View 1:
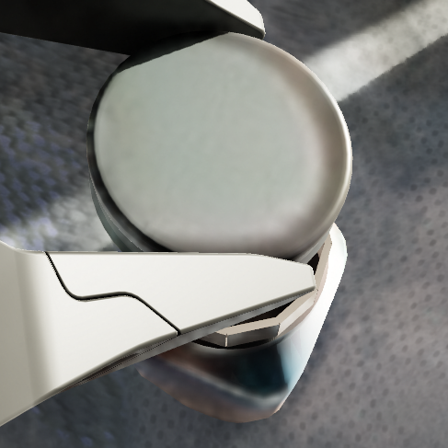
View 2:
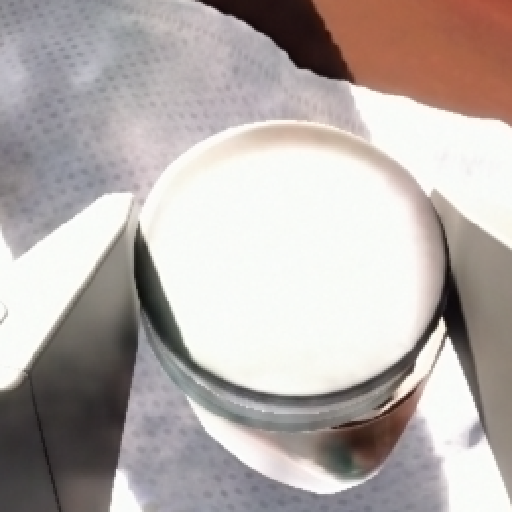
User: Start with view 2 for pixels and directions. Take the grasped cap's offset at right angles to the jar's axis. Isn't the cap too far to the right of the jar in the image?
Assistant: No

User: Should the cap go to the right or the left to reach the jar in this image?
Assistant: The right

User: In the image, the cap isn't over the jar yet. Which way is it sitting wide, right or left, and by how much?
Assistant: Left, 7 mm

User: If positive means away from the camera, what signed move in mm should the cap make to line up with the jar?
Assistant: +3 mm

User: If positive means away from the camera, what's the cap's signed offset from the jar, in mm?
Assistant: -3 mm

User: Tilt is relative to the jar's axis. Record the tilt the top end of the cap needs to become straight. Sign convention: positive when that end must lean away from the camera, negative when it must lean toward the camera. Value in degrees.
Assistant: -5°
